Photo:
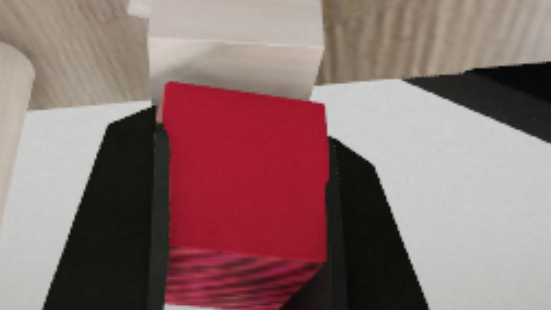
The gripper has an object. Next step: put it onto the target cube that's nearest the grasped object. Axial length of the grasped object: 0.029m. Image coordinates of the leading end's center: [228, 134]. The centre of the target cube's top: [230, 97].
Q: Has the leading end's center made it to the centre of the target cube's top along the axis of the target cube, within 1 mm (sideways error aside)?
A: No
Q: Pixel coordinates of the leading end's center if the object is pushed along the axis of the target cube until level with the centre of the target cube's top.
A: [229, 115]
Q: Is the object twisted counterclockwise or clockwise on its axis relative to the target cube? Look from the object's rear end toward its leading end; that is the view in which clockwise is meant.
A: Clockwise
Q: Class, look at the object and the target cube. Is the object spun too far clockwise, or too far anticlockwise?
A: clockwise
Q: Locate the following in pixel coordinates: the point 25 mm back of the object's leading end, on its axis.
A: [227, 259]
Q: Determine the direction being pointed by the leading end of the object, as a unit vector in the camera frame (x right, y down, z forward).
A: [0.04, -0.87, 0.49]
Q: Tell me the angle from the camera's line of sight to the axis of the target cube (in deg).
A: 54°
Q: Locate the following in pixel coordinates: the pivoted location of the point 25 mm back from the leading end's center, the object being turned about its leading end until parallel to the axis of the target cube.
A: [225, 258]
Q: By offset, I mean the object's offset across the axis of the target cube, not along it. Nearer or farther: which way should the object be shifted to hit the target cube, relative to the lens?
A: Nearer
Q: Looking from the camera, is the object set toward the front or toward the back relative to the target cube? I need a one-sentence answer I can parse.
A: It is set toward the back.
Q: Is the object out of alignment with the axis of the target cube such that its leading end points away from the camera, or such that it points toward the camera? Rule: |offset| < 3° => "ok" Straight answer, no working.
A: ok
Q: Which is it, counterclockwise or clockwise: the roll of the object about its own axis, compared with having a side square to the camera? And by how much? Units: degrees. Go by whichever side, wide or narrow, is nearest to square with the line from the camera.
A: Clockwise, 13°
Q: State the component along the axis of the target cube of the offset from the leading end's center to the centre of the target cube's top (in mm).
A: 4.5 mm
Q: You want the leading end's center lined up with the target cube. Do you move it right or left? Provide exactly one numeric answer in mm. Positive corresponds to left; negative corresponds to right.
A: -0.1
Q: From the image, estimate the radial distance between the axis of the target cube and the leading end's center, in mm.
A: 5.9 mm
